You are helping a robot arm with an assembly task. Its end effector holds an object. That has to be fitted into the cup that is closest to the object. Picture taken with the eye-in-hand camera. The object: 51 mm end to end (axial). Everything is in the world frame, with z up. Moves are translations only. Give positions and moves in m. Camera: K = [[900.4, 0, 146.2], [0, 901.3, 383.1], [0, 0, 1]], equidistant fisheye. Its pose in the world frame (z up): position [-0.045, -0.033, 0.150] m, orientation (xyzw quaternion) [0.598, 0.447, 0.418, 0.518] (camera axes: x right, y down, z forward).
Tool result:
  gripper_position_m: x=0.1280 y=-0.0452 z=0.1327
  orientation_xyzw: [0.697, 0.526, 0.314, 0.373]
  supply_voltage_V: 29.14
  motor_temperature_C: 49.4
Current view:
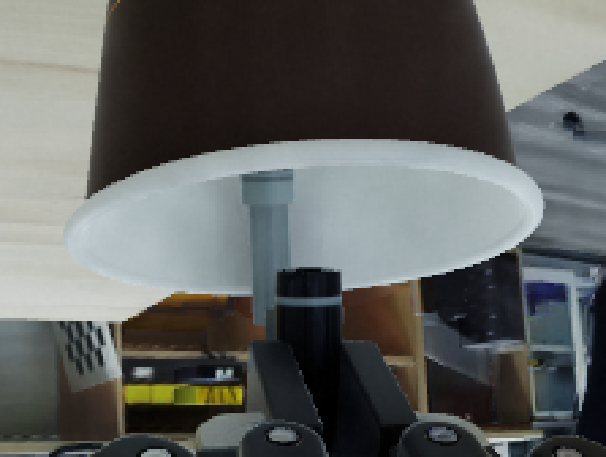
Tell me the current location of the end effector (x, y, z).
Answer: x=0.1280 y=-0.0452 z=0.1327
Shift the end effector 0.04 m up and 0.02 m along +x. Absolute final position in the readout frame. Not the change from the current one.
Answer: x=0.1480 y=-0.0452 z=0.1727
